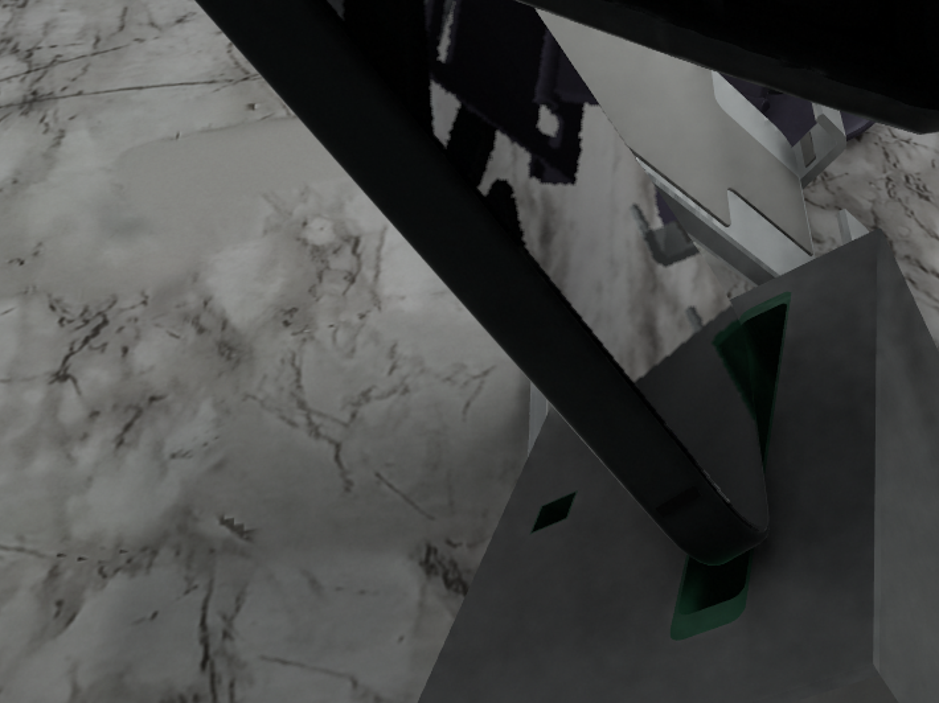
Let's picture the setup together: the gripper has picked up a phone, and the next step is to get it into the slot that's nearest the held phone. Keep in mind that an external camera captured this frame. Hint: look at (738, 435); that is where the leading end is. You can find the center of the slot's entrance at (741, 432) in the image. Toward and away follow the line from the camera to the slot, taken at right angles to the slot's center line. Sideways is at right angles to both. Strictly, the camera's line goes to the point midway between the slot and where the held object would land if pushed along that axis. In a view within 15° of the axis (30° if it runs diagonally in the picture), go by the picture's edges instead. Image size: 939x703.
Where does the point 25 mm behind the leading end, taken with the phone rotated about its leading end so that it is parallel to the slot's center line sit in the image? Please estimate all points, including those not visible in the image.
(635, 280)

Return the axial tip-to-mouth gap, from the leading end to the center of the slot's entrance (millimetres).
0.7

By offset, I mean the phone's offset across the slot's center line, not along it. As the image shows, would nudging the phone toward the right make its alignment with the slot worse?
No

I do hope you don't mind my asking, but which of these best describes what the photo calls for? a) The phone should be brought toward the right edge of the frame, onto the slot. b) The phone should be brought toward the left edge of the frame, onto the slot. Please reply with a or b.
a

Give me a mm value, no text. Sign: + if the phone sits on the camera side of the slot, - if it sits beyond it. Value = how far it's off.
1.7

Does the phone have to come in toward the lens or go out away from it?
out

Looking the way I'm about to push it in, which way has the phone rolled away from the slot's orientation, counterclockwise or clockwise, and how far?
Counterclockwise, 10°.

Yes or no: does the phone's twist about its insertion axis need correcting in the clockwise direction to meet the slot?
Yes

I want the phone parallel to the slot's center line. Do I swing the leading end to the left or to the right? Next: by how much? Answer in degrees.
3° left

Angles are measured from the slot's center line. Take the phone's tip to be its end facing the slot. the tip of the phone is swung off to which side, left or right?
right

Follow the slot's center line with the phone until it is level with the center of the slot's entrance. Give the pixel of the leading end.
(740, 439)
